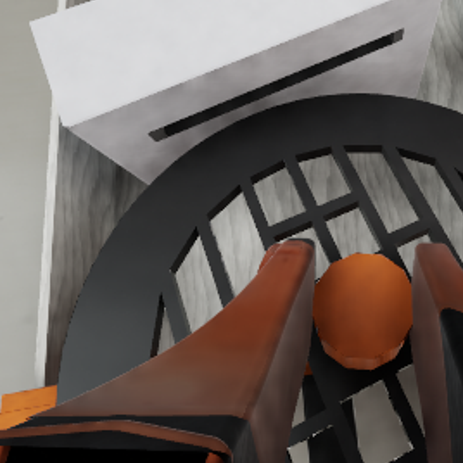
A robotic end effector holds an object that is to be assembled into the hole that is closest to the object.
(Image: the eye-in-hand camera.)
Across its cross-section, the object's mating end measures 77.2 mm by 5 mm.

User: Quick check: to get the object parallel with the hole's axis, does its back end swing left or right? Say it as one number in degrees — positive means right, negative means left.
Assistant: 0

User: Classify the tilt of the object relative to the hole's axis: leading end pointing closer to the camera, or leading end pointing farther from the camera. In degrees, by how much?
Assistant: 10 degrees farther

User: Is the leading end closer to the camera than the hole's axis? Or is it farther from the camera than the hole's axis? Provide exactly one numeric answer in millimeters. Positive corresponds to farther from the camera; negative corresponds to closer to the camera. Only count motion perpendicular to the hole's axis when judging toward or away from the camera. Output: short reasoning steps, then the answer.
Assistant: Leading end at (268, 112), hole at (284, 83)
Gap along the axis ≈ 3.2 mm
Pushed straight in, it lands at (264, 104)
Its miss has a component of 12.0 px farther from the camera
Scale that way ≈ 1.41 px/mm
Offset = 12.0 / 1.41 = 8.5 mm
So: +8.5

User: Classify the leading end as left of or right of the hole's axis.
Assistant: Left

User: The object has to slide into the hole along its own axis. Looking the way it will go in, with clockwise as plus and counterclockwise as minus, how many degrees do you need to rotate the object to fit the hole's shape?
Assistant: -5°

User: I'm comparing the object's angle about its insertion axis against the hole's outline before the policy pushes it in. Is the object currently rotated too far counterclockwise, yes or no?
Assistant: No.
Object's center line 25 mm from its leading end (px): (295, 172)
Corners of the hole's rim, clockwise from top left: (159, 128), (394, 32), (392, 43), (167, 137)
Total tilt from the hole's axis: 10 degrees
